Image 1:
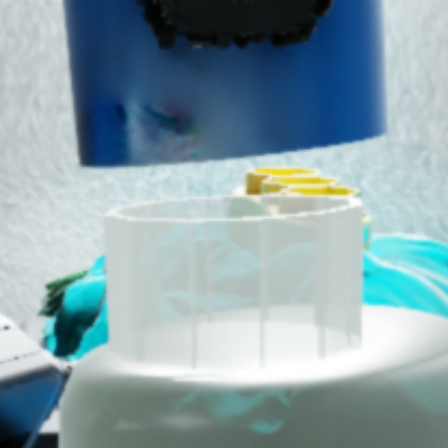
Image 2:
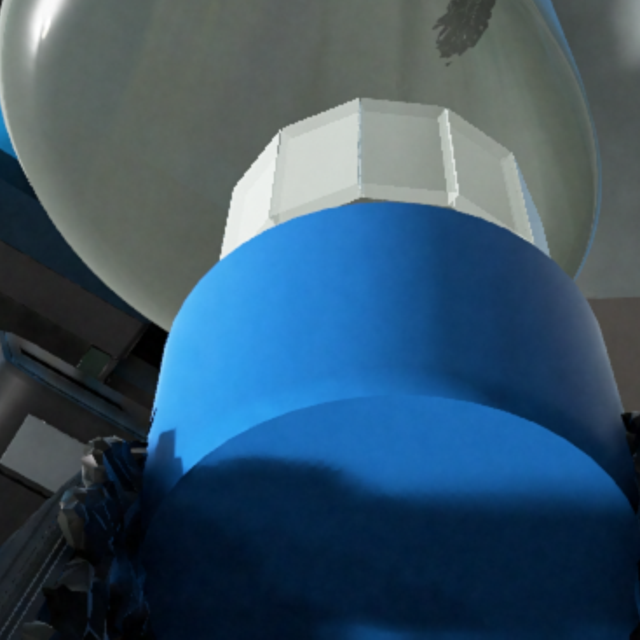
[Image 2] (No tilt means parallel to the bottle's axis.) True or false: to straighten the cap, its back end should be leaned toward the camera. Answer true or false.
true
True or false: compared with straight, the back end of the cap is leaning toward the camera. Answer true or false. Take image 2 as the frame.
false
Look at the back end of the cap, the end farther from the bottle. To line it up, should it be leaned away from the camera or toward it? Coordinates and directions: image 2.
Toward it
